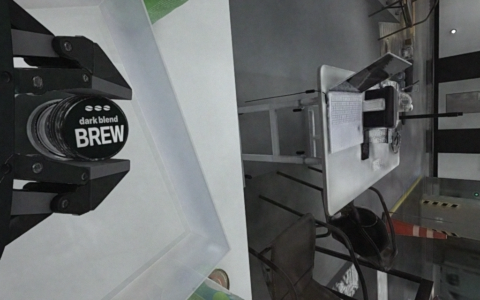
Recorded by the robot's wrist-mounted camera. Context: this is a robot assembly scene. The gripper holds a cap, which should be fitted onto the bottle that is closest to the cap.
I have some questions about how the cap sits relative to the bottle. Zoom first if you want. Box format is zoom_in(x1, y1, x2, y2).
zoom_in(20, 50, 170, 200)
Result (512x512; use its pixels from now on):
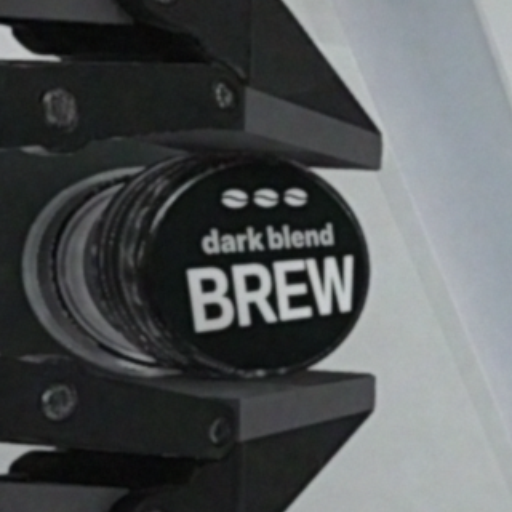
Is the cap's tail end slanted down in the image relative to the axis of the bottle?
Yes
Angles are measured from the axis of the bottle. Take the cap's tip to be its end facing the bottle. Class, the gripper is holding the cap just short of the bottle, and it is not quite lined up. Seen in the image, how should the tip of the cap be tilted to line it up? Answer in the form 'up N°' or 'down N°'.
down 3.0°
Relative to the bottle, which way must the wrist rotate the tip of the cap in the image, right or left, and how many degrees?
Right, 8.5 degrees
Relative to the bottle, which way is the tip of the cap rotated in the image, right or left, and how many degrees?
Left, 8.5 degrees
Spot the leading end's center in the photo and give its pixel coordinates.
(218, 265)
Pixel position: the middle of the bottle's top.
(195, 268)
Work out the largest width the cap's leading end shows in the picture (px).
238
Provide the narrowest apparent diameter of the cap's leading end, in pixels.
217
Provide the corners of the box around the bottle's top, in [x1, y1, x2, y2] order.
[84, 176, 292, 357]
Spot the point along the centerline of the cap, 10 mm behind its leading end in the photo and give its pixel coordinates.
(246, 266)
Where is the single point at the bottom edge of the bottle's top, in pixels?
(197, 359)
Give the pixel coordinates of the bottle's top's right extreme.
(293, 272)
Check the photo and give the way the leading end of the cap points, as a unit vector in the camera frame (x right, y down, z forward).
[-0.82, -0.07, 0.56]
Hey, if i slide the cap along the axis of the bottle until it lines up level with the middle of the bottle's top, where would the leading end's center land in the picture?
(196, 268)
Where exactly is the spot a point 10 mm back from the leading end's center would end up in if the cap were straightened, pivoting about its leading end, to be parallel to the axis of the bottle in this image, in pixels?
(236, 262)
